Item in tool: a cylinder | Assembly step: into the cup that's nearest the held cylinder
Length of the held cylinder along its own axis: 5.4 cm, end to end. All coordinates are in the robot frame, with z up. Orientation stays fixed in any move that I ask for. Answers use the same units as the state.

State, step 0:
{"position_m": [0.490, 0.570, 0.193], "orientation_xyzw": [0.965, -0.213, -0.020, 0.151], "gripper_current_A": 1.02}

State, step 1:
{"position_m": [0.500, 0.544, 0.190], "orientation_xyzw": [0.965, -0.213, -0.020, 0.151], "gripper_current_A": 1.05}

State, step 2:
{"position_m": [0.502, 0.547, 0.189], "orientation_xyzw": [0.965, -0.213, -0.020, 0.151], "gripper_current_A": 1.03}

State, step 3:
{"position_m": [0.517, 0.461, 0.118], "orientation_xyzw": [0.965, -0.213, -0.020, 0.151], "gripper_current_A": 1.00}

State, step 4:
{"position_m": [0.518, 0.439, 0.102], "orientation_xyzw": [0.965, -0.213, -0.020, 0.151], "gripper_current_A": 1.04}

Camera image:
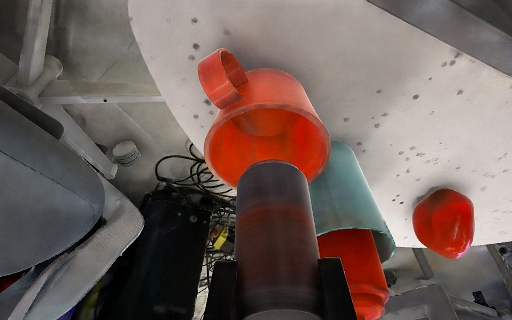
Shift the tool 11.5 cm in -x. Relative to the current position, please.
[-0.115, 0.000, 0.000]

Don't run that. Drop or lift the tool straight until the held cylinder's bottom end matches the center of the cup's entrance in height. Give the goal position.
[0.518, 0.439, 0.080]

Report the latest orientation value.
[0.965, -0.213, -0.020, 0.151]
